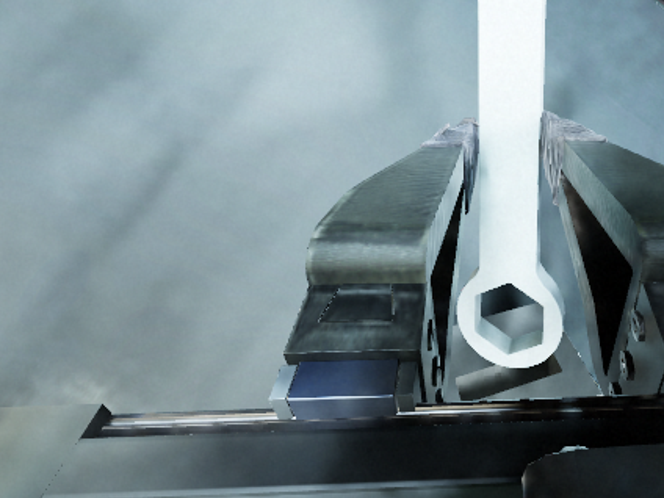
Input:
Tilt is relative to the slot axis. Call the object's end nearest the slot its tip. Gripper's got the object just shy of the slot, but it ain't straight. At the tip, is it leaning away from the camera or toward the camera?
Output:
Toward
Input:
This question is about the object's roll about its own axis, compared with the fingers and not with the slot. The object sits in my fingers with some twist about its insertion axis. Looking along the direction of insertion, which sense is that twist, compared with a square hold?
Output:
Clockwise
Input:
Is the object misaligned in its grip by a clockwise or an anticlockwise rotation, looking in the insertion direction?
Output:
Clockwise
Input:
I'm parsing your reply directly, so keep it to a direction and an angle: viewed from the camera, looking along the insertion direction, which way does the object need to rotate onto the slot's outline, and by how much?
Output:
counterclockwise 33°
